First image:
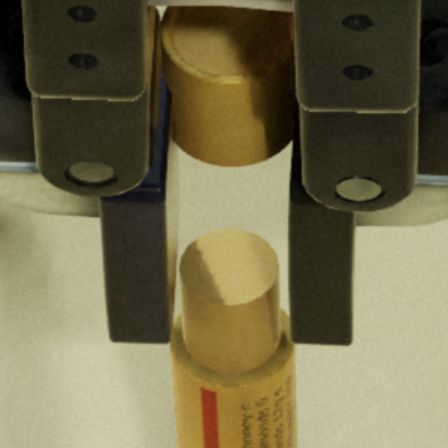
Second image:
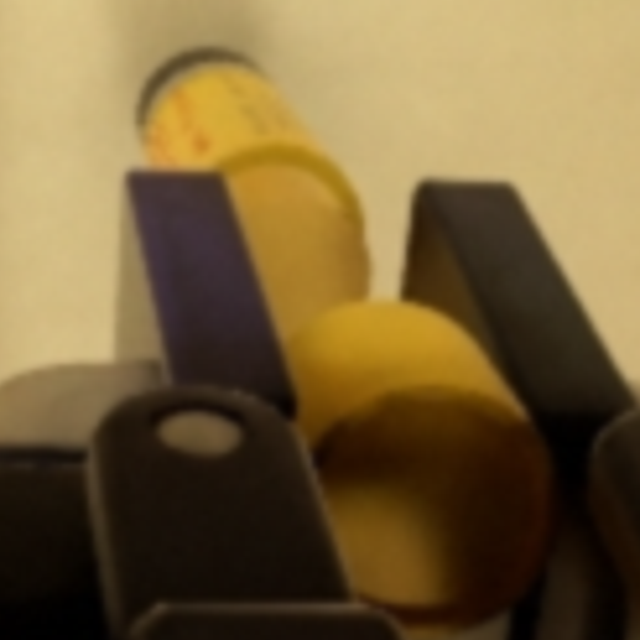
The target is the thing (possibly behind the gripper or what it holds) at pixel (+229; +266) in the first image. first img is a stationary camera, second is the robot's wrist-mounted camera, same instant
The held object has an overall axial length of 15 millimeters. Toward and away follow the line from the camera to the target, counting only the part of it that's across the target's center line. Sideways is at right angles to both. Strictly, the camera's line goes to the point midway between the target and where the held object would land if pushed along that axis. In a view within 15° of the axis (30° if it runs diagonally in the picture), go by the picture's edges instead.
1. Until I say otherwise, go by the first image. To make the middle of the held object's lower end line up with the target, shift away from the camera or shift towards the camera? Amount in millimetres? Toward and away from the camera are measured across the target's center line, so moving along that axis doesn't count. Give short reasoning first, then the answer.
The first image: leading end at [232, 114], target at [229, 266]
The second image: leading end at [375, 414], target at [294, 274]
Let g be the gap along the axis, d the offset away from the first image's camera, and s the offset to the right in the first image
s ≈ 1.2 mm
In the first image it looks 16.9 mm out along the axis: 0.64 g + 0.77 d = 16.9
In the second image it looks 10.0 mm out along the axis: 0.28 g - 0.86 d + 0.43 s = 10.0
Solving: g = 28.5 mm, d = -1.7 mm
So: Away, 1.7 mm

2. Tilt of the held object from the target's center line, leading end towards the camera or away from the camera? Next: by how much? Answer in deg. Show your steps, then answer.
If it were straight, the held object would be seen about 42° from end-on
It's seen about 38° from end-on
Its back end leans 42 - 38 = 4° towards the camera, so its leading end points away from the camera
So: Away, 4 degrees

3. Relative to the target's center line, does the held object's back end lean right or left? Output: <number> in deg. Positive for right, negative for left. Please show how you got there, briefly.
Leading end at [232, 114]
10 mm back along its center line: [231, 57]
If it were straight, that would be at [230, 53]
The difference has a component of 1.7 px right
At about 9.25 px/mm, that's 1.7 / 9.25 = 0.2 mm
Its back end leans asin(0.2 / 10) = 1° that way, so its leading end points left
So: 1

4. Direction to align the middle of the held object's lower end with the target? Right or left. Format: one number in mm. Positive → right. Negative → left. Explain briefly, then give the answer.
Leading end at [232, 114], target at [229, 266]
Gap along the axis ≈ 28.7 mm
Pushed straight on, it lands at [239, 277]
Its miss has a component of 10.1 px right
Scale that way ≈ 8.61 px/mm
Offset = 10.1 / 8.61 = 1.2 mm
So: -1.2

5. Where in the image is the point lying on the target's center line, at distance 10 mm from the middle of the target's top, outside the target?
[226, 211]

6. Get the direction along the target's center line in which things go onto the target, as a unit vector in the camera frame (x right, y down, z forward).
[0.09, 0.64, 0.76]

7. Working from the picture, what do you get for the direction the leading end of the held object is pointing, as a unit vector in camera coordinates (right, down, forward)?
[0.07, 0.60, 0.80]

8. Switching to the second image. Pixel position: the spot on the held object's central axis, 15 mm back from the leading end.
[426, 513]

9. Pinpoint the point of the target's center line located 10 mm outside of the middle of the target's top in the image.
[313, 309]

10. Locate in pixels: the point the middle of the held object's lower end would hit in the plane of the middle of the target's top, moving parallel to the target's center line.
[310, 296]
